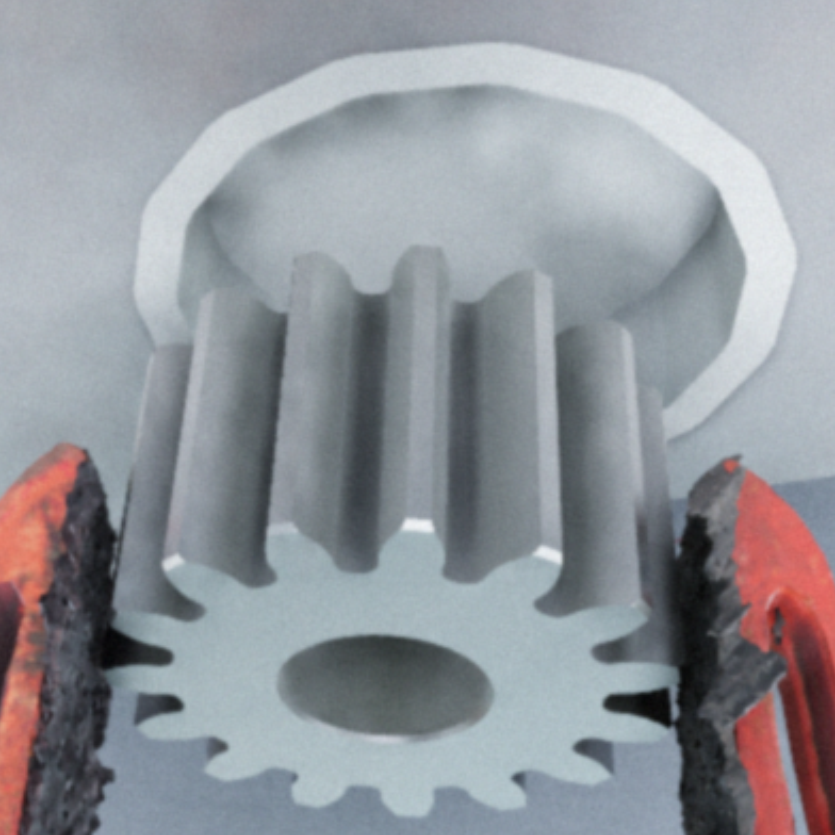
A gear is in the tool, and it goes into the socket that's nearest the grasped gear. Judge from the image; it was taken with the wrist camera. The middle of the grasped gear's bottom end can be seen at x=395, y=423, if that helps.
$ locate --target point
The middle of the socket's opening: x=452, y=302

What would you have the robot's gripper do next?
Shift the gear 4.5 mm right. Then slide it straight in.

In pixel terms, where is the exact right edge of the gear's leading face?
x=660, y=430

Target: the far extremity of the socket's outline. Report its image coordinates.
x=445, y=468

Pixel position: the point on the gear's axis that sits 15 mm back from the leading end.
x=389, y=574

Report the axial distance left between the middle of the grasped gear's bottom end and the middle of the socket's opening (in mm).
12.4

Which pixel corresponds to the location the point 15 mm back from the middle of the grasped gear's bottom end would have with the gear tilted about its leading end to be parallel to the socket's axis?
x=389, y=576

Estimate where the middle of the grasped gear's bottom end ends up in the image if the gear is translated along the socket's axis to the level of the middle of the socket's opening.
x=399, y=312
